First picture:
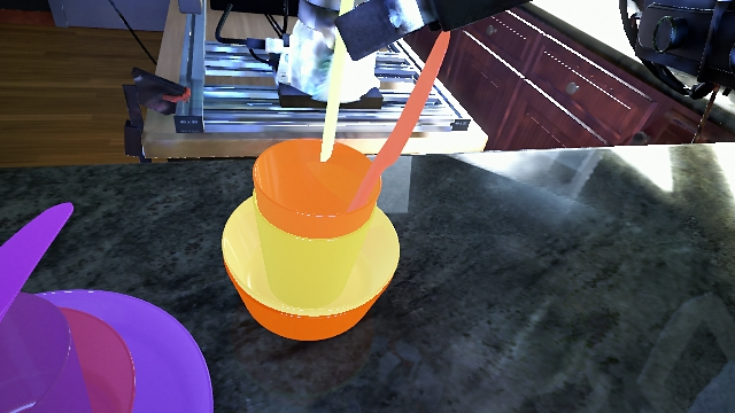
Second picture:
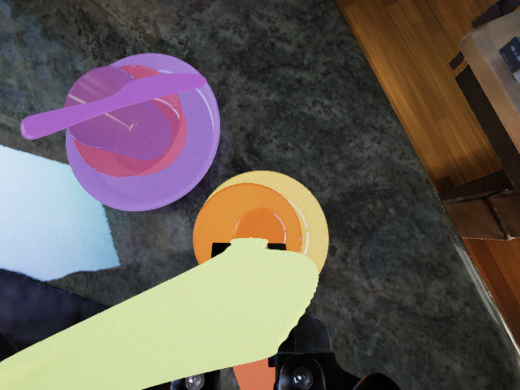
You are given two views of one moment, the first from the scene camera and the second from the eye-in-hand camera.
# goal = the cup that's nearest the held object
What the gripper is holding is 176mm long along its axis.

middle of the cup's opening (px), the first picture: (319, 173)
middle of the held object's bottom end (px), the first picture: (324, 160)
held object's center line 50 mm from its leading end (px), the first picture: (334, 76)
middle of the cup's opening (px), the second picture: (246, 237)
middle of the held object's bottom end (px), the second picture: (250, 240)
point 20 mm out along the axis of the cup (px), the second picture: (240, 238)
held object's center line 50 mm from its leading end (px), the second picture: (248, 244)
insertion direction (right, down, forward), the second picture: [0.12, 0.13, 0.98]
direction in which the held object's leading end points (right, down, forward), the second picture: [-0.01, 0.13, 0.99]
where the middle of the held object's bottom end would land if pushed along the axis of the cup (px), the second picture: (252, 239)
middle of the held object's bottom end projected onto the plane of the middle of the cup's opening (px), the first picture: (323, 169)

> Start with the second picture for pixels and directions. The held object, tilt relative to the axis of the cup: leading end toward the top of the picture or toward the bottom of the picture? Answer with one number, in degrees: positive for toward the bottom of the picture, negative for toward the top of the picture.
0

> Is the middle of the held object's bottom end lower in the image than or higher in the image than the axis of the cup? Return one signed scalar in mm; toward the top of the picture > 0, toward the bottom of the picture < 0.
-1.6

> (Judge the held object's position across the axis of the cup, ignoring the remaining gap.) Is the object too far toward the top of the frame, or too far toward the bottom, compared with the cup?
Too far toward the bottom

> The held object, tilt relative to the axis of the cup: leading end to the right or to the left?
left
